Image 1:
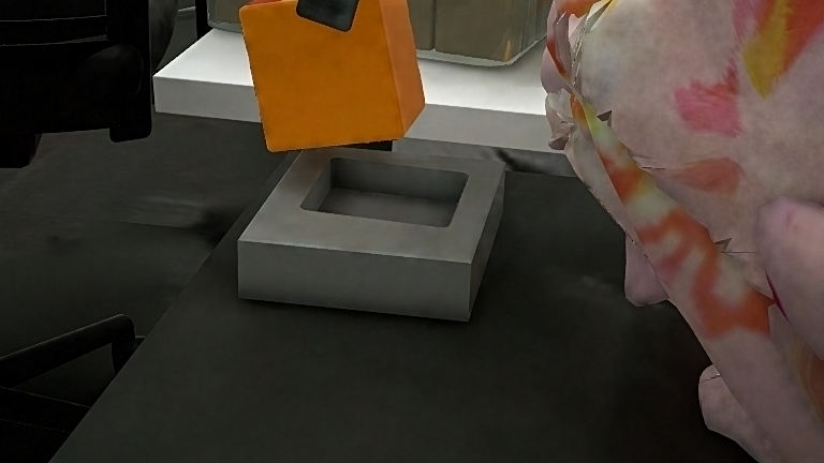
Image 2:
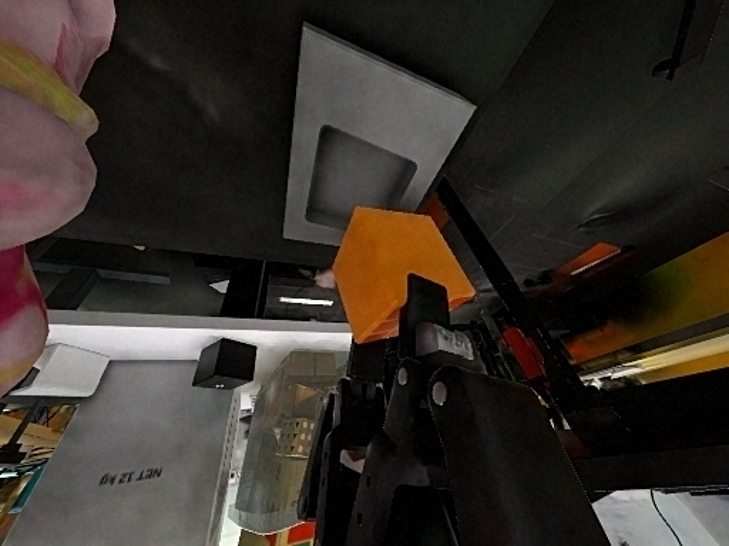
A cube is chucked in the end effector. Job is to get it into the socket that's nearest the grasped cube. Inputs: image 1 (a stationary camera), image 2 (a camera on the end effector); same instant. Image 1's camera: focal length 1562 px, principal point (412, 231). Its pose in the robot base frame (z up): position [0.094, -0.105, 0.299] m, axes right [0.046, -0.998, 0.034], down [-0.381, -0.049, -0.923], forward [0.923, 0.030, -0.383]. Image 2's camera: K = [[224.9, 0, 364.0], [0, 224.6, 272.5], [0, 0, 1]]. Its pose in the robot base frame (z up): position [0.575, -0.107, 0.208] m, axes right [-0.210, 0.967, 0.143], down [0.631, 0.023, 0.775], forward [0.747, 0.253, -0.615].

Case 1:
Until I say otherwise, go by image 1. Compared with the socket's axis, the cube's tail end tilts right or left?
left

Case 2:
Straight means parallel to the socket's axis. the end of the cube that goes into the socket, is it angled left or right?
right

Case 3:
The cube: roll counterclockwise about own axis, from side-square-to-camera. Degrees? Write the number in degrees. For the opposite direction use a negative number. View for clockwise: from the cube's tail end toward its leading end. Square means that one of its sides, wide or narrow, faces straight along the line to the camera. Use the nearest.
-13

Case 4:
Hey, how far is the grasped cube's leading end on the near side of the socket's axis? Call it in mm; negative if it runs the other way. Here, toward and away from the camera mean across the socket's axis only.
-24.9

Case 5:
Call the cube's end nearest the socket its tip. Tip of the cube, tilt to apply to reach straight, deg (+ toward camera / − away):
-7°

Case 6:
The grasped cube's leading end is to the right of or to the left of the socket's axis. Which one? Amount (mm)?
left, 15.0 mm

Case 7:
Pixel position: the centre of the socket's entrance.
(386, 190)

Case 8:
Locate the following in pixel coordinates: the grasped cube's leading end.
(349, 130)

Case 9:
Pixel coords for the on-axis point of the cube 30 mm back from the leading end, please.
(336, 55)

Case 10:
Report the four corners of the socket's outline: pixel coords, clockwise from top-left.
(331, 157), (471, 170), (448, 227), (295, 212)

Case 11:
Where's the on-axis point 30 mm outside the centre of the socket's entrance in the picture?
(389, 115)

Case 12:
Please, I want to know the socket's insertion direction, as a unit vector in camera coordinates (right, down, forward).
[-0.03, 0.92, 0.38]

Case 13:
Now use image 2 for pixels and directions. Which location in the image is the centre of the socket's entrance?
(358, 194)

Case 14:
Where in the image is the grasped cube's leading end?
(378, 242)

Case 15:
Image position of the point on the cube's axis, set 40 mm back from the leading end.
(401, 294)

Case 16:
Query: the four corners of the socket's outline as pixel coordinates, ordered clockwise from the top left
(321, 123), (423, 157), (381, 238), (303, 225)

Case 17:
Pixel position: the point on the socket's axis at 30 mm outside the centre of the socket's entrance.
(365, 226)

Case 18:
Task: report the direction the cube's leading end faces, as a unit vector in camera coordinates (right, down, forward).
[-0.30, -0.83, 0.46]

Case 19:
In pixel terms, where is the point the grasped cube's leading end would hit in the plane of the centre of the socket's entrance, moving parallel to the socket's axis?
(374, 227)

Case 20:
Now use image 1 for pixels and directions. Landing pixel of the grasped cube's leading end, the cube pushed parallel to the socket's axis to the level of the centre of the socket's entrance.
(348, 167)
